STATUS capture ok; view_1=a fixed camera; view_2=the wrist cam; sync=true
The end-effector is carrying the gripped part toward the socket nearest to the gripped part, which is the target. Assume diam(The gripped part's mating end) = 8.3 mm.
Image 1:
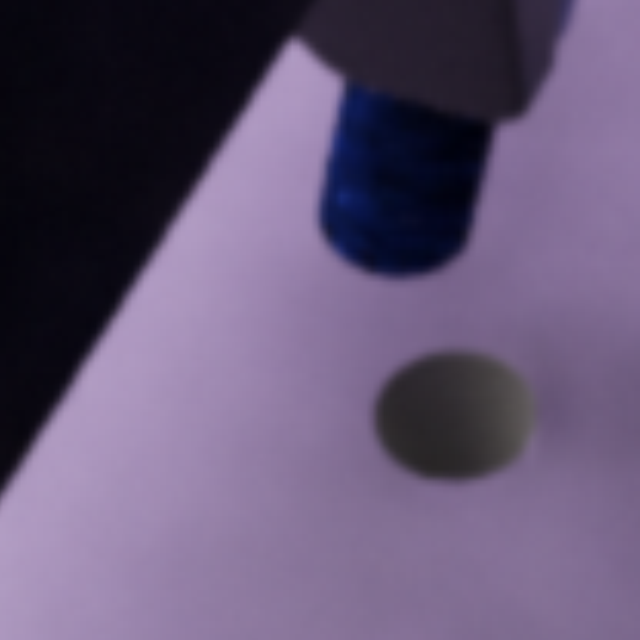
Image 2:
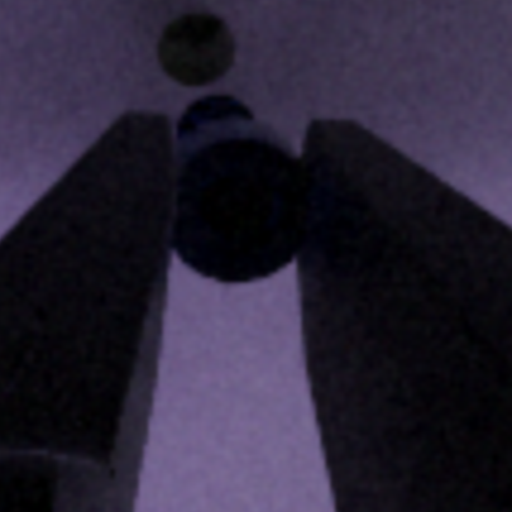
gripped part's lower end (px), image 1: [394, 220]
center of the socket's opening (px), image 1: [455, 414]
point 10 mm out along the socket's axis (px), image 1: [450, 305]
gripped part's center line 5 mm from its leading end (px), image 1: [407, 164]
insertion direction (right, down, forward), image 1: [-0.11, 0.59, 0.80]
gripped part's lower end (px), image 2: [216, 131]
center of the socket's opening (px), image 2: [197, 50]
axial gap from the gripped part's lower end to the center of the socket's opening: 17 mm
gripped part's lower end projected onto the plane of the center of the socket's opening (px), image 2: [204, 70]
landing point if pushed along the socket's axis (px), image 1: [406, 414]
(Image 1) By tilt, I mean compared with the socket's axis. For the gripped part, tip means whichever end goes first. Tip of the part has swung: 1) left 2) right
1
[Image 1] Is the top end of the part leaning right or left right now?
Right
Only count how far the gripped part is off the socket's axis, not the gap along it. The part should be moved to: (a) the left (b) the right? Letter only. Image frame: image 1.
b
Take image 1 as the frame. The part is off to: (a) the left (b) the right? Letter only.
a
